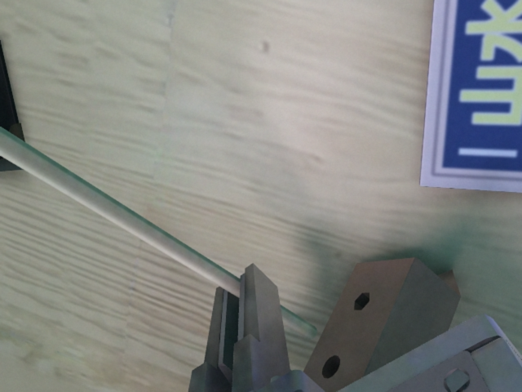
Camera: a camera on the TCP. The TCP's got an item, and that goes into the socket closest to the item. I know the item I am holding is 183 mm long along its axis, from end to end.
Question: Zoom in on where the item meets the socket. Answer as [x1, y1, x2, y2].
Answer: [240, 270, 350, 380]
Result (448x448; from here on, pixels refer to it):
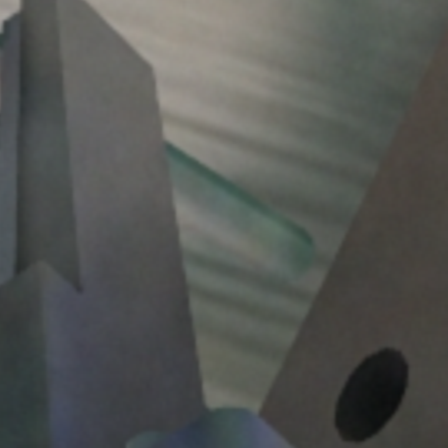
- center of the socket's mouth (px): (371, 394)
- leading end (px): (293, 256)
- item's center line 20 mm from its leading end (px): (191, 193)
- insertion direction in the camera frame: [0.75, 0.62, 0.26]
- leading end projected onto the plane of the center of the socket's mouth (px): (371, 315)
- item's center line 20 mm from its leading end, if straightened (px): (161, 156)
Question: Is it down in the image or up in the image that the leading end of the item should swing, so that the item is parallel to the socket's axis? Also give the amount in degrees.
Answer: down, 4 degrees
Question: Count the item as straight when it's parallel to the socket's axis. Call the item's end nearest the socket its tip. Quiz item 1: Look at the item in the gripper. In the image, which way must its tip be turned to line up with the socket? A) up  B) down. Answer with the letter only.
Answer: B
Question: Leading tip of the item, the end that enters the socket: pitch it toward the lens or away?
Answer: Toward the lens
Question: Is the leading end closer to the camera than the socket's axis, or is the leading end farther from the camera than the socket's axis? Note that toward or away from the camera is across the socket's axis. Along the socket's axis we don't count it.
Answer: farther
